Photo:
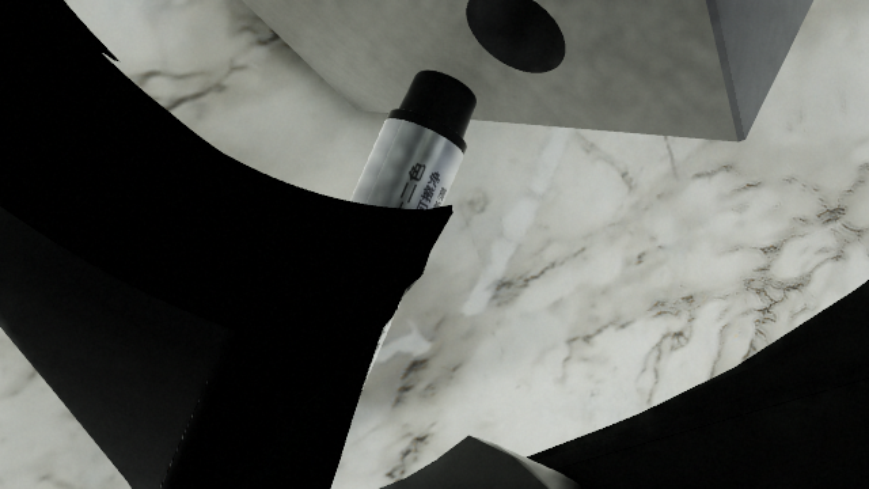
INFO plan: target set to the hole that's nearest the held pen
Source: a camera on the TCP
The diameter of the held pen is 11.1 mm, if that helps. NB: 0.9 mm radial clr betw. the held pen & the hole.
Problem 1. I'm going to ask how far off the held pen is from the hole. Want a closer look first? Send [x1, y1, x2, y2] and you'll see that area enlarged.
[270, 0, 580, 310]
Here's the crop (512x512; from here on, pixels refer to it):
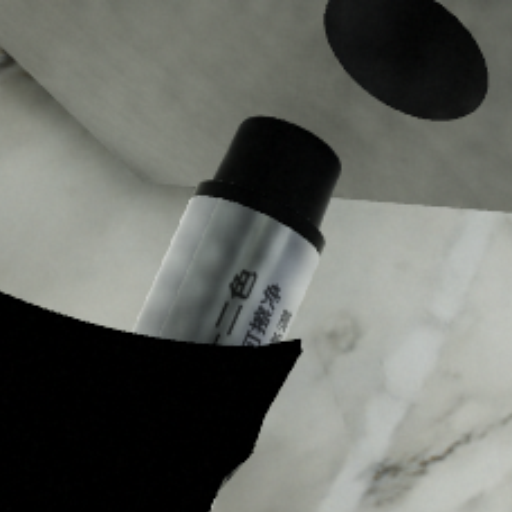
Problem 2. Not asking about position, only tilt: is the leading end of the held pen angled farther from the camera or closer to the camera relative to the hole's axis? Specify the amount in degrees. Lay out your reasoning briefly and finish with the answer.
If it were straight, the held pen would be seen about 64° from end-on
It's seen about 69° from end-on
Its tail end leans 69 - 64 = 5° farther from the camera, so its leading end points closer to the camera
=> 5 deg closer
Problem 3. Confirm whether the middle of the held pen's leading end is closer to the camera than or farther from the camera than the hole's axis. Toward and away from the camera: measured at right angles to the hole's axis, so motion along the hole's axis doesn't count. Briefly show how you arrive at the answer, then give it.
Leading end at [292, 144], hole at [403, 56]
Gap along the axis ≈ 6.3 mm
Pushed straight in, it lands at [332, 82]
Its miss has a component of 62.0 px farther from the camera
Scale that way ≈ 7.62 px/mm
Offset = 62.0 / 7.62 = 8.1 mm
=> farther
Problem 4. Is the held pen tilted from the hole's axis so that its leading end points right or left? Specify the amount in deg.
8 deg left
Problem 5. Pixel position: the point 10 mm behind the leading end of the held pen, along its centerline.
[242, 258]
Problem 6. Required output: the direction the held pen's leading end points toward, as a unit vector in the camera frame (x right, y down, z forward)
[0.39, -0.92, 0.06]
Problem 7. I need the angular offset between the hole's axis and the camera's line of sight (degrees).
56
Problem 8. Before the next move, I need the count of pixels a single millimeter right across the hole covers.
14.1
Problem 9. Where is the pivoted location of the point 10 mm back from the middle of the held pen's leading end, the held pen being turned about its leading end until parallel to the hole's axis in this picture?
[228, 247]
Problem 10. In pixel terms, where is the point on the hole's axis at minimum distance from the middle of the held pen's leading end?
[360, 126]
